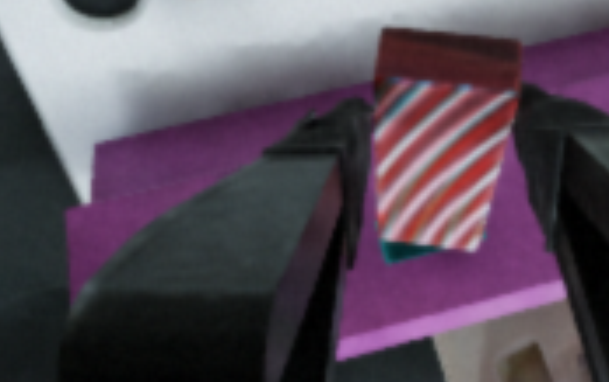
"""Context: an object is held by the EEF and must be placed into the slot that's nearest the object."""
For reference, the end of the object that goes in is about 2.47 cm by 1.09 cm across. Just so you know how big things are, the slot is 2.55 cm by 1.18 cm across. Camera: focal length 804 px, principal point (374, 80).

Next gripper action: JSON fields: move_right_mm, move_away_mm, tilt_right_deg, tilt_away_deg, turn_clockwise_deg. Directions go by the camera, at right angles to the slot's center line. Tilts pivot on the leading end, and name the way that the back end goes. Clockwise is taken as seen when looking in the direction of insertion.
{"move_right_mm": 0.2, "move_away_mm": 5.1, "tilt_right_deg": -1, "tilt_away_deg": -1, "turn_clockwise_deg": -22}
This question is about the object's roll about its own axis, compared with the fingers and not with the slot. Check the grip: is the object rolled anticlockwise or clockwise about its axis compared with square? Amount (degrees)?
clockwise, 9°
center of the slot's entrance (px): (430, 229)
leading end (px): (429, 225)
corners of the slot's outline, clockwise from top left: (378, 221), (468, 198), (482, 237), (389, 262)
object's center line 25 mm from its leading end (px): (434, 182)
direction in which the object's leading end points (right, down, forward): [0.01, 0.53, 0.85]
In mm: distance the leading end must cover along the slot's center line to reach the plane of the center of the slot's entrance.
Hard to tell at this size: about 5 to 28 mm. A closer look would settle it.
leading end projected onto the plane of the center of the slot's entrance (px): (428, 247)
